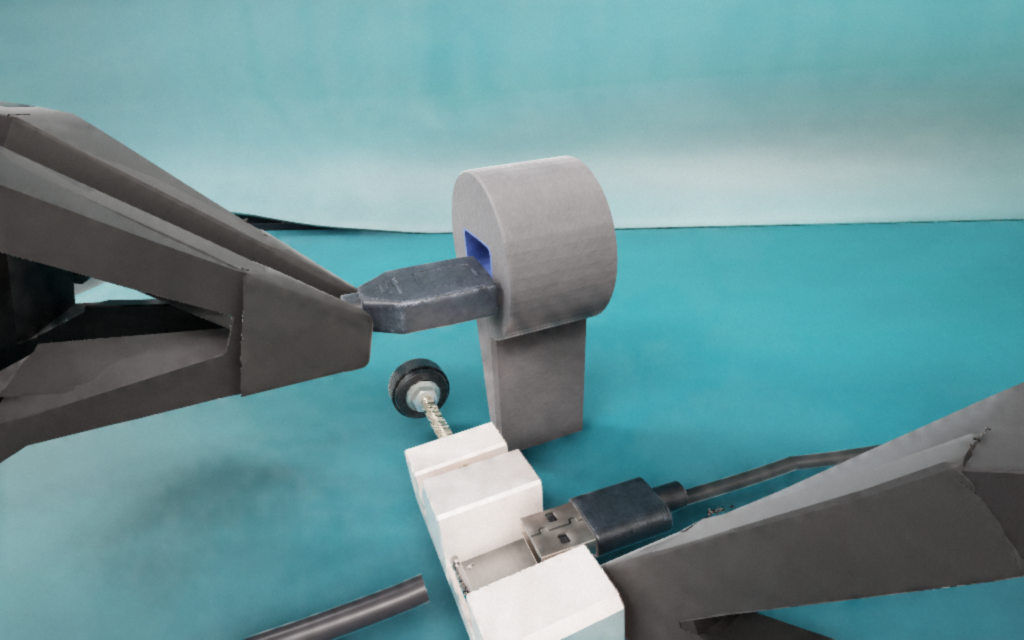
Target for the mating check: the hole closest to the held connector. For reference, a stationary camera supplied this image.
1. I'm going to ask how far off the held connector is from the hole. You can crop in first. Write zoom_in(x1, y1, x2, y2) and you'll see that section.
zoom_in(270, 170, 550, 450)
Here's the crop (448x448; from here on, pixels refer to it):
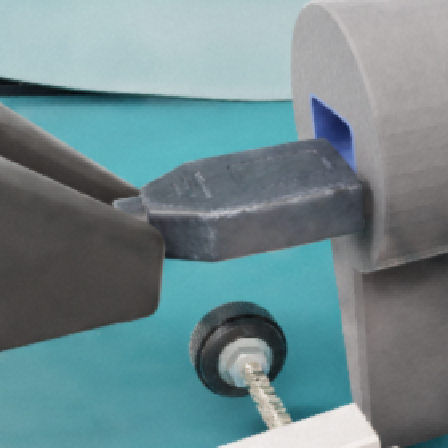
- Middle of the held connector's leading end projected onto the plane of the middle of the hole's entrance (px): (354, 180)
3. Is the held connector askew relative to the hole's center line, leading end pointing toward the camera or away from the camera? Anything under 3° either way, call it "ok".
ok
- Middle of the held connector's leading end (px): (345, 182)
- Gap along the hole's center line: 2 mm
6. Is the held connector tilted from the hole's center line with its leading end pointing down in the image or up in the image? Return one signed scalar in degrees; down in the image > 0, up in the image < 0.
1
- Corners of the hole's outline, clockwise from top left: (310, 94), (350, 126), (356, 190), (317, 153)
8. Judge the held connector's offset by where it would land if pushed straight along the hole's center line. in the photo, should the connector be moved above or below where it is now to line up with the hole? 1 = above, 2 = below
1
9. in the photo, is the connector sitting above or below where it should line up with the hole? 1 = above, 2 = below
2
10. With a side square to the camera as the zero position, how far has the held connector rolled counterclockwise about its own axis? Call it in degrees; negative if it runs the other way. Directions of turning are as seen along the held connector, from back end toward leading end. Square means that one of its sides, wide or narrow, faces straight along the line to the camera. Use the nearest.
-31
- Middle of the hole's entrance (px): (332, 140)
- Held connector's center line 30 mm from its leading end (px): (150, 221)
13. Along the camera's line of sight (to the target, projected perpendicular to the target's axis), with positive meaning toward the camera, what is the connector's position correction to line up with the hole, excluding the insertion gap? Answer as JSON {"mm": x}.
{"mm": -7}
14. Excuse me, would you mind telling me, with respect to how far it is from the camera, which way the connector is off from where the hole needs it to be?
Too near the camera
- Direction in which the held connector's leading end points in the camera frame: [0.92, -0.21, 0.33]
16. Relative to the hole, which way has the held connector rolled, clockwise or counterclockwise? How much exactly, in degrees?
Clockwise, 7°
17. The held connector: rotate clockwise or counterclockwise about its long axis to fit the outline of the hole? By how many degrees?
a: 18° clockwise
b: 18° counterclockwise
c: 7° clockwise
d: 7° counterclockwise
d
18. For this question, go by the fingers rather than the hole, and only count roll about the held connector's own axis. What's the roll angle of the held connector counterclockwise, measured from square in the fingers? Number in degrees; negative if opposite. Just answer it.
-11
